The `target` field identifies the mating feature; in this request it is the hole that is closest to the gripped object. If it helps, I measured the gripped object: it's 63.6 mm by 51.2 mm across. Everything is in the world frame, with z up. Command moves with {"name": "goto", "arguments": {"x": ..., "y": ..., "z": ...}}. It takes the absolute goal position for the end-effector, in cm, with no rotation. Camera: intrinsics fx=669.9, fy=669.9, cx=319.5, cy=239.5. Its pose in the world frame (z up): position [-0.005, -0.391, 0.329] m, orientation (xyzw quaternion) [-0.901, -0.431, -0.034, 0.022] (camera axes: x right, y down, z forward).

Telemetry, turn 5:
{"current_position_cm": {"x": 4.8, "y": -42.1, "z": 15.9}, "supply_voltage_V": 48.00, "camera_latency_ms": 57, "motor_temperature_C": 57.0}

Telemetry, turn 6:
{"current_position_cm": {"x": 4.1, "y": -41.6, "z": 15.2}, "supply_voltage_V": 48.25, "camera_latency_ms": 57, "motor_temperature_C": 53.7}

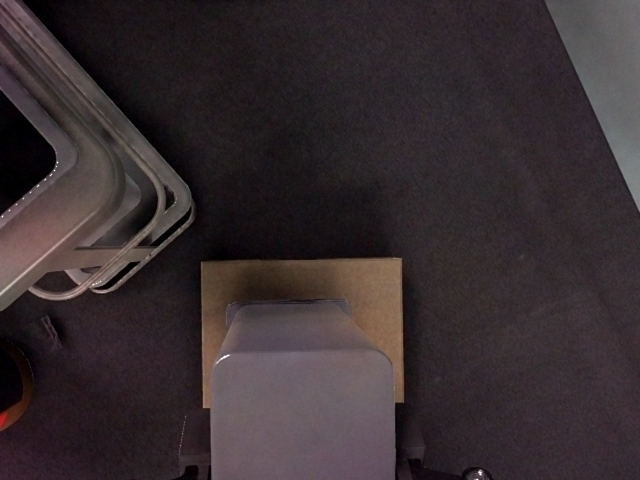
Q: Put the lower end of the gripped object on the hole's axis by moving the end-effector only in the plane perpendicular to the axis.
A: {"name": "goto", "arguments": {"x": 4.3, "y": -41.8, "z": 15.2}}
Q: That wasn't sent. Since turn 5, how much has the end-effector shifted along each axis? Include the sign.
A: {"x": -0.7, "y": 0.5, "z": -0.7}
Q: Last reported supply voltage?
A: 48.25 V
